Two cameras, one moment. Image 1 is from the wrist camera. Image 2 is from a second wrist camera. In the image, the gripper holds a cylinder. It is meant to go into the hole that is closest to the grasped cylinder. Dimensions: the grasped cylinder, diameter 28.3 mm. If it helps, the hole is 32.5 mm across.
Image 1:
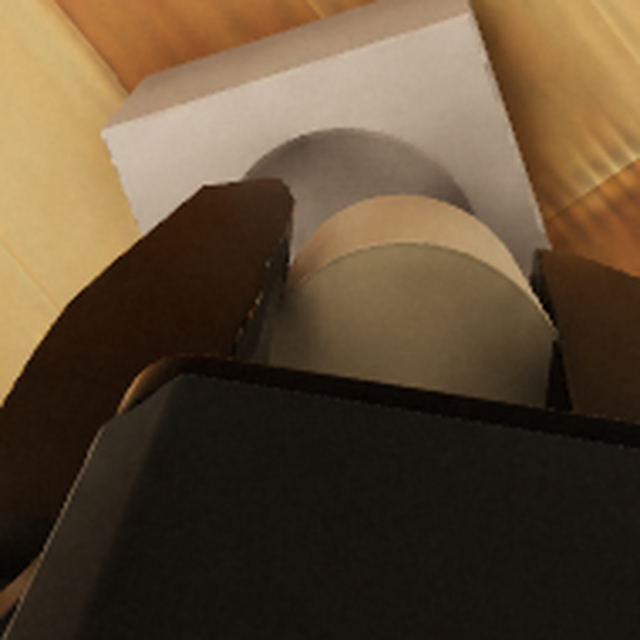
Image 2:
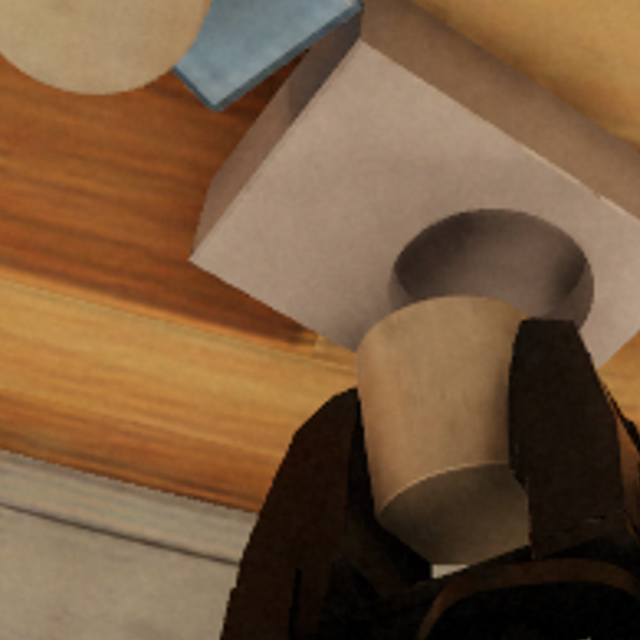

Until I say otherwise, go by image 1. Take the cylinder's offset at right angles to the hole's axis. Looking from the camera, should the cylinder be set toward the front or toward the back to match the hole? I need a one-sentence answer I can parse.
It should be set toward the front.

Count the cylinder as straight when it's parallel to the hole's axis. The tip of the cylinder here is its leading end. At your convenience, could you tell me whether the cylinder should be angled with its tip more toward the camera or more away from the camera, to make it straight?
Toward

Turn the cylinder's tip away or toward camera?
toward

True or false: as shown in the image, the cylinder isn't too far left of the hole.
True

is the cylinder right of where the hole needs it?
yes

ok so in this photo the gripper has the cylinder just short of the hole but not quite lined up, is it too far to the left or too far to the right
too far to the right
